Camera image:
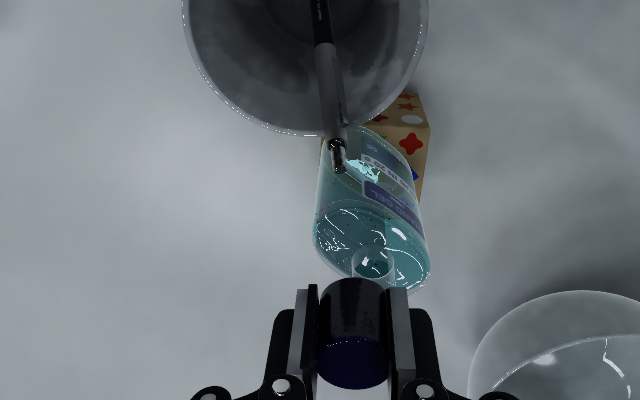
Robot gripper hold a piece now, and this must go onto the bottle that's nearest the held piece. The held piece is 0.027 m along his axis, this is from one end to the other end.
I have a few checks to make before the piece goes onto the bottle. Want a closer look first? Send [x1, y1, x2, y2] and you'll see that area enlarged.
[270, 170, 500, 400]
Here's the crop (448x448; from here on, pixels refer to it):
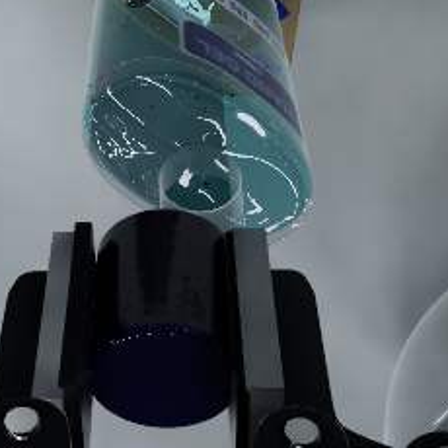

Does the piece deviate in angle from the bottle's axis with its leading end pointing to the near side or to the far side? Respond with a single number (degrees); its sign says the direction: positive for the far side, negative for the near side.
-6

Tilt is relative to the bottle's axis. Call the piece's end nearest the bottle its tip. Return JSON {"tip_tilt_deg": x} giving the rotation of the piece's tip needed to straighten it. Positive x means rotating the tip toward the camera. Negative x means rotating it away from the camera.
{"tip_tilt_deg": -6}

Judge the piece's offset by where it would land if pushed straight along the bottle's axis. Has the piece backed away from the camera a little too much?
Yes

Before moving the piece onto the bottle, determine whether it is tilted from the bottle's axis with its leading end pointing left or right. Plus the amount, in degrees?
Right, 1°
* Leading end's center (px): [165, 258]
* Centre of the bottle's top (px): [199, 179]
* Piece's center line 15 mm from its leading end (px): [164, 324]
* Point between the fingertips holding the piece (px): [164, 272]
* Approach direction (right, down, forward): [0.05, -0.48, 0.88]
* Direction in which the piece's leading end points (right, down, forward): [0.06, -0.57, 0.82]
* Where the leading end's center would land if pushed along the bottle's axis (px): [165, 194]
